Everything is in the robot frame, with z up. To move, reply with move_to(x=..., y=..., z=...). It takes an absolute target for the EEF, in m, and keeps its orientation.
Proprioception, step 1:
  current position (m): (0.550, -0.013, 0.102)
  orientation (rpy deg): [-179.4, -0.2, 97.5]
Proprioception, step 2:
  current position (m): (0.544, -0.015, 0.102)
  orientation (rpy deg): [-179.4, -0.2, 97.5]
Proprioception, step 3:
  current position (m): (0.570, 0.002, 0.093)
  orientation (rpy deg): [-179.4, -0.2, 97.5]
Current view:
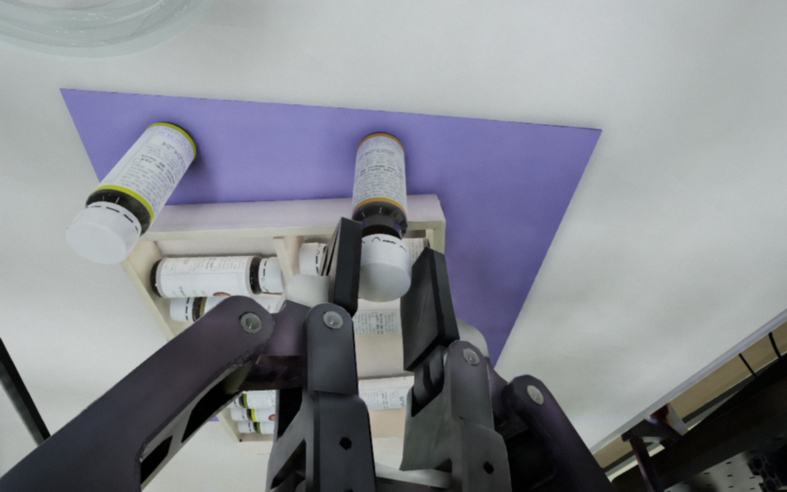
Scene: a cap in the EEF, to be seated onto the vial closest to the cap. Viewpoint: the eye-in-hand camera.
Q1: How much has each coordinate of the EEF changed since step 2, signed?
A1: (0.026, 0.017, -0.009)
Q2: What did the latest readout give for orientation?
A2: [-179.4, -0.2, 97.5]
